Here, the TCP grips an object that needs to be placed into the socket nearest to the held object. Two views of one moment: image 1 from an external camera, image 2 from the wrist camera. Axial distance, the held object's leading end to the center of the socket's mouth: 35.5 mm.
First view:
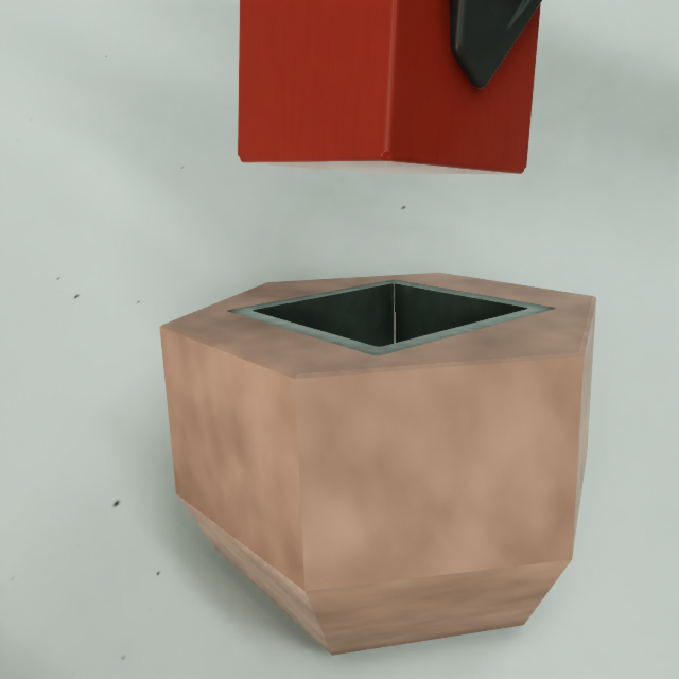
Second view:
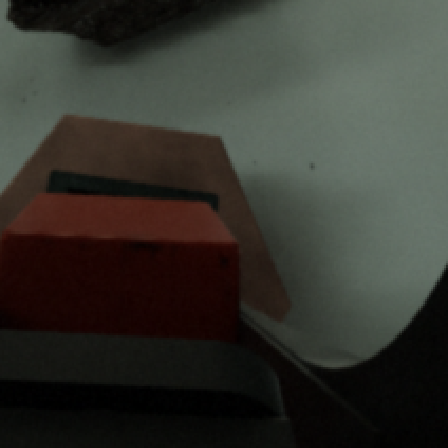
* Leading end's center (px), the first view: (381, 168)
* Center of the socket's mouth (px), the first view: (387, 309)
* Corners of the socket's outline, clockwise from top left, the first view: (250, 310), (393, 283), (530, 308), (378, 347)
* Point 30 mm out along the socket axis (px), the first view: (385, 190)
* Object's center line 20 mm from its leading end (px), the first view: (385, 82)
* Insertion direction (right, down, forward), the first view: [0.03, 0.97, 0.26]
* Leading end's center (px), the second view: (117, 294)
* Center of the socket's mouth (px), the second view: (121, 280)
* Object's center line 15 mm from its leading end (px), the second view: (116, 314)
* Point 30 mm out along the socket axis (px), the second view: (120, 300)
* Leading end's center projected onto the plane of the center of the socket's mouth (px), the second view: (119, 271)
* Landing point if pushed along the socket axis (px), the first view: (383, 311)
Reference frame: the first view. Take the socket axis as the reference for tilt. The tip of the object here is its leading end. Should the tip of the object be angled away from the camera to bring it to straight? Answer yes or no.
yes
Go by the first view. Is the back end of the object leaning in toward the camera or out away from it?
away
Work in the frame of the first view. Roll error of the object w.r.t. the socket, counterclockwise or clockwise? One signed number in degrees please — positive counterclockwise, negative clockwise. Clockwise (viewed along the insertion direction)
5
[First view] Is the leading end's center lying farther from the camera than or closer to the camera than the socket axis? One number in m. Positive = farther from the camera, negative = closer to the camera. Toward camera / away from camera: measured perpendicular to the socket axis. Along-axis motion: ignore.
-0.0024
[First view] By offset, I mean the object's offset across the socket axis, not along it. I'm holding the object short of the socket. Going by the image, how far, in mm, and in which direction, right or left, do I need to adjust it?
1.0 mm, right
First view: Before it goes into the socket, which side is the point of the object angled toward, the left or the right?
It's angled toward the left.
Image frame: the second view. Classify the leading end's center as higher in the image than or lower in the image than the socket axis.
Higher
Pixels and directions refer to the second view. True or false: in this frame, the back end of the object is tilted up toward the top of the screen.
False
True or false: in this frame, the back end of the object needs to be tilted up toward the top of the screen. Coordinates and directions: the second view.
True
